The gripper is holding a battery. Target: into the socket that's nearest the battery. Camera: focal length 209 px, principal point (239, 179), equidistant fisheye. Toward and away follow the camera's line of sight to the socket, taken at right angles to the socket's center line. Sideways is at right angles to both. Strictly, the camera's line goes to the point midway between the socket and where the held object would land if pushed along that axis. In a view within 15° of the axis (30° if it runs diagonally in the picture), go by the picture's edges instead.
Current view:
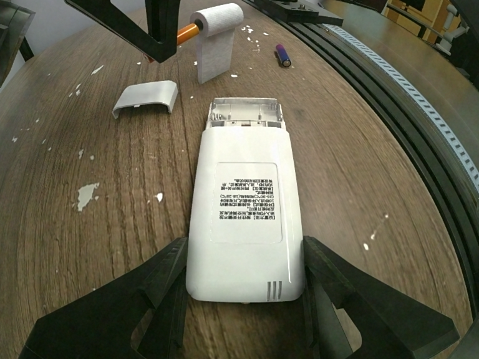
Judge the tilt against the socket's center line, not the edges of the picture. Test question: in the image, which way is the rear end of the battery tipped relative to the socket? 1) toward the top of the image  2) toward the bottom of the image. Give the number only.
2

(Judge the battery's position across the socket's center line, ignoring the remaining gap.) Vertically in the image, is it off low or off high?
Low

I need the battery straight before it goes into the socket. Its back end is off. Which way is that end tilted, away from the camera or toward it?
Away from the camera.

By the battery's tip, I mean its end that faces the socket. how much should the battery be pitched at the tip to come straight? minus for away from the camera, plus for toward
-8°

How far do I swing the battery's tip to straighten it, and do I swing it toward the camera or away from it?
8°, away from the camera
